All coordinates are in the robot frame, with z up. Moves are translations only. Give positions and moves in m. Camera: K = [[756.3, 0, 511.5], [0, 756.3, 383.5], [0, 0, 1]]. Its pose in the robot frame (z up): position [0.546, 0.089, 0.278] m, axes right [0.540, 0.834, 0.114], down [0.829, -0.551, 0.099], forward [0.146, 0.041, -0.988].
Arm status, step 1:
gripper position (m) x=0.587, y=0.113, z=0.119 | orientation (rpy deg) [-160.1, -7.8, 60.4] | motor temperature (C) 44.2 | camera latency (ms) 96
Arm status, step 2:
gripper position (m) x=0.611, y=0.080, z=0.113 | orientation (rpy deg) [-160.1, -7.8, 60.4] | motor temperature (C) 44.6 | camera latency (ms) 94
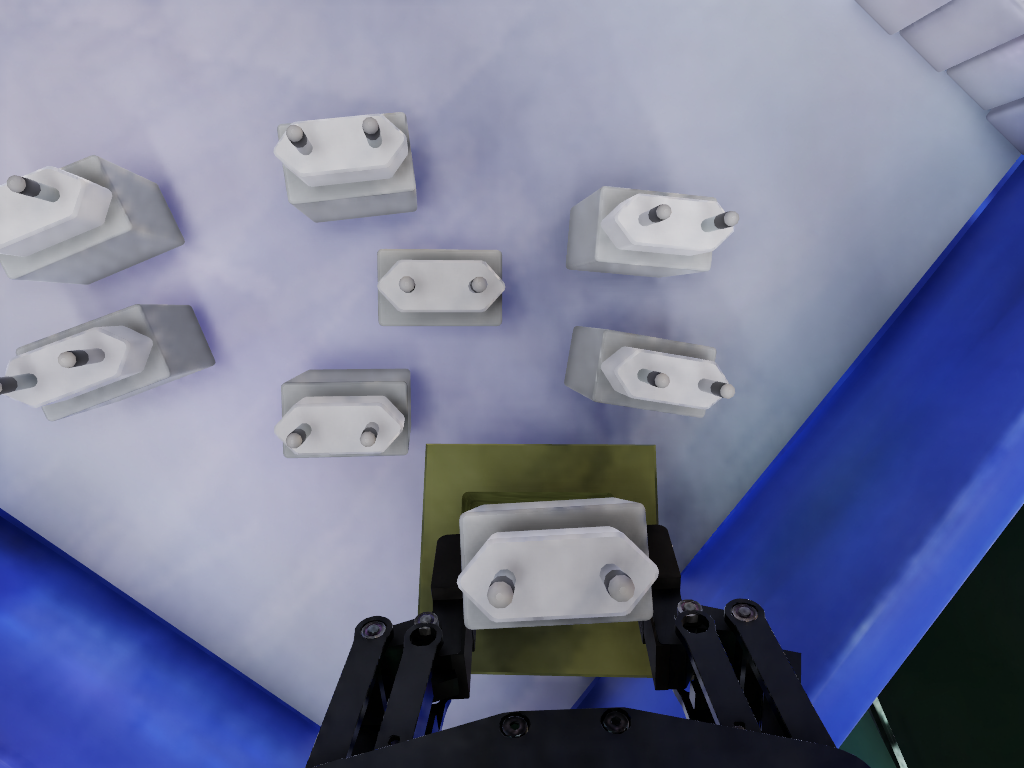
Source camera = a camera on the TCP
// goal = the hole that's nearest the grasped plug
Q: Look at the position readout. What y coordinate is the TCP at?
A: 0.080 m
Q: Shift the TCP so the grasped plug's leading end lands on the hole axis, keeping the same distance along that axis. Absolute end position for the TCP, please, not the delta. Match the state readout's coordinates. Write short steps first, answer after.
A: Now at x=0.611, y=0.080, z=0.113
Move by x=-0.003, y=-0.002, z=-0.001
x: 0.611 - 0.003 = 0.608
y: 0.080 - 0.002 = 0.078
z: 0.113 - 0.001 = 0.112
So: x=0.608, y=0.078, z=0.112
